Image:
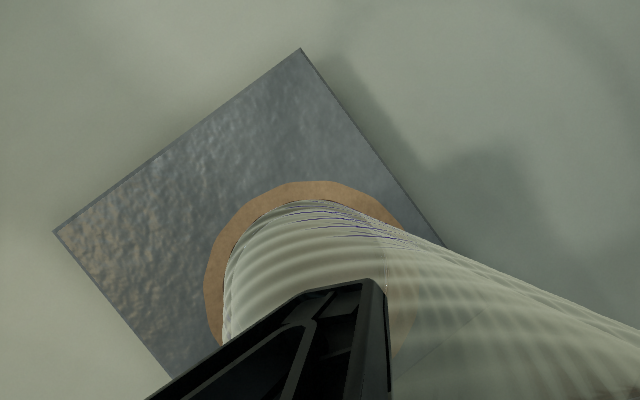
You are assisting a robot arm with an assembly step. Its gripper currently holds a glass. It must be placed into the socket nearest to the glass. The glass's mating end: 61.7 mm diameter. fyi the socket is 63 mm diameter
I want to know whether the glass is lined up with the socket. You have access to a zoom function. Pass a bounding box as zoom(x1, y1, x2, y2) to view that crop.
zoom(180, 90, 490, 400)
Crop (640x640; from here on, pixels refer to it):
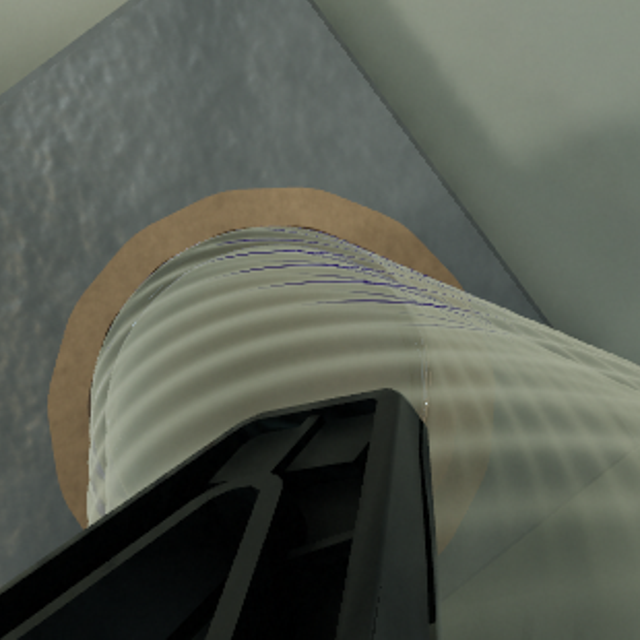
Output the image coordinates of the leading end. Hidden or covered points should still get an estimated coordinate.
(265, 394)
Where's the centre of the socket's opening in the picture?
(276, 411)
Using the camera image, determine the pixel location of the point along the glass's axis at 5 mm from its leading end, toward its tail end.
(272, 404)
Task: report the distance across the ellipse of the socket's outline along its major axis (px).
373 px
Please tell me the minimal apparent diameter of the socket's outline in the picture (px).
363 px
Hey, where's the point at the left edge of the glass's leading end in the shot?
(90, 405)
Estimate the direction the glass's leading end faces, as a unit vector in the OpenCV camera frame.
[-0.23, -0.20, 0.95]
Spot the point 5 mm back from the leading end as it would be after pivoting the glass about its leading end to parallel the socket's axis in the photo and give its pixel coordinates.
(268, 400)
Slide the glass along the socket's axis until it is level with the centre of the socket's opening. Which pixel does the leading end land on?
(262, 388)
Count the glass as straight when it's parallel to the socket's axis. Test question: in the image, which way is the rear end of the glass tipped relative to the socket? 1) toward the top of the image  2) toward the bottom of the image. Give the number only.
2
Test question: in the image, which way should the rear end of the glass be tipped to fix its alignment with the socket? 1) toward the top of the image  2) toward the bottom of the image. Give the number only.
1
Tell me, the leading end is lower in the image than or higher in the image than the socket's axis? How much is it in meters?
Higher, 0.0038 m
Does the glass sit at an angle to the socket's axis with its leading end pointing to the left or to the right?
Left
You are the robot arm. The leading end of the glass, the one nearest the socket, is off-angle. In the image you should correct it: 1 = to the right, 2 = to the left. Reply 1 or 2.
1
